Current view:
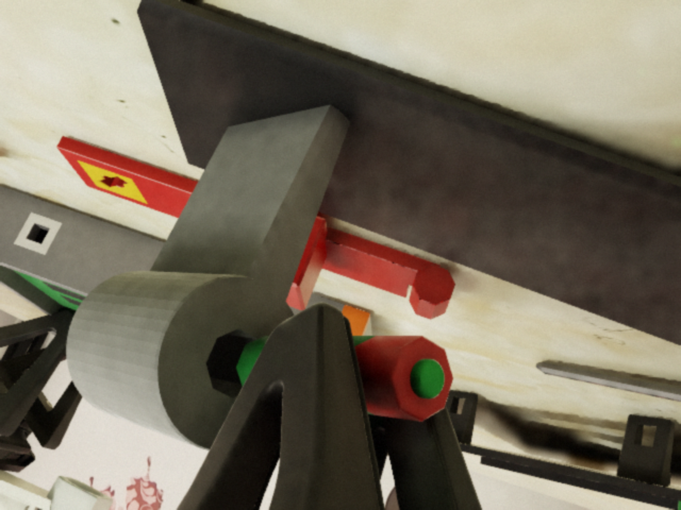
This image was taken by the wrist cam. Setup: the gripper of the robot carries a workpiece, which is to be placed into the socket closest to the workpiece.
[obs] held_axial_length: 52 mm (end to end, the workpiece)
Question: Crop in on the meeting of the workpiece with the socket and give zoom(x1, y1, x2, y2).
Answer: zoom(150, 190, 430, 470)
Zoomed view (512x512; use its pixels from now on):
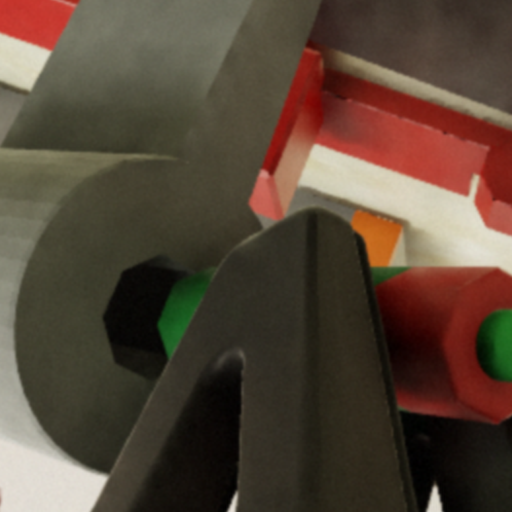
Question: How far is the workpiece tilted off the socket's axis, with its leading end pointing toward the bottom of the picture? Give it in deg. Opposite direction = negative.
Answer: +3
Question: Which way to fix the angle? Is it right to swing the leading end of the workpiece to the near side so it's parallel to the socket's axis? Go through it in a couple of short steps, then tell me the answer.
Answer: Leading end at (206, 324)
30 mm back along its center line: (361, 335)
If it were straight, that would be at (391, 360)
The difference has a component of 31.2 px to the near side
At about 7.5 px/mm, that's 31.2 / 7.5 = 4.2 mm
Its rear end leans asin(4.2 / 30) = 8° that way, so its leading end points to the far side
Final answer: Yes
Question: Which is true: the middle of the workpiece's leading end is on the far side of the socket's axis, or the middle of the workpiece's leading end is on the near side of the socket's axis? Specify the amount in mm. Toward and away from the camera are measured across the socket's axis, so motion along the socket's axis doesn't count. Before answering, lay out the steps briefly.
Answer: Leading end at (206, 324), socket at (157, 317)
Gap along the axis ≈ 0.9 mm
Pushed straight in, it lands at (202, 323)
Its miss has a component of 45.5 px to the far side
Scale that way ≈ 7.27 px/mm
Offset = 45.5 / 7.27 = 6.3 mm
Final answer: Far side, 6.3 mm
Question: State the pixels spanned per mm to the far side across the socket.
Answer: 7.5
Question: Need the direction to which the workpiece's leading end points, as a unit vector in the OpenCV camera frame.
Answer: [-0.57, 0.09, 0.81]
